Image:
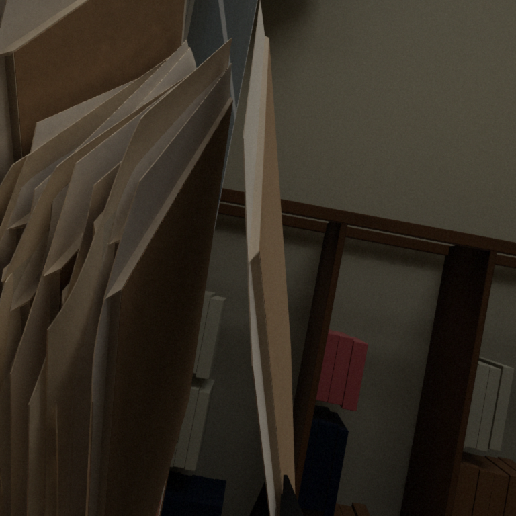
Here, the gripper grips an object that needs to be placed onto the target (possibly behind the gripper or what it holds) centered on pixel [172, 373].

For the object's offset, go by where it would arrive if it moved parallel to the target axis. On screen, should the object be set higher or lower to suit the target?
lower

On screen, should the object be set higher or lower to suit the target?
lower

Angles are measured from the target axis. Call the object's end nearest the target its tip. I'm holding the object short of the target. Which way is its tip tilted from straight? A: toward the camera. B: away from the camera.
B

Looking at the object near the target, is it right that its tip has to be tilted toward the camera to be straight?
Yes

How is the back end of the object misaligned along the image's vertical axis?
Tilted up

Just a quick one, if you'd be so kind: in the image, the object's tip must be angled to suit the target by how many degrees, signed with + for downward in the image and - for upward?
-13°

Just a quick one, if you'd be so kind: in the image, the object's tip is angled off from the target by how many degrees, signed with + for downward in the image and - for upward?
+13°
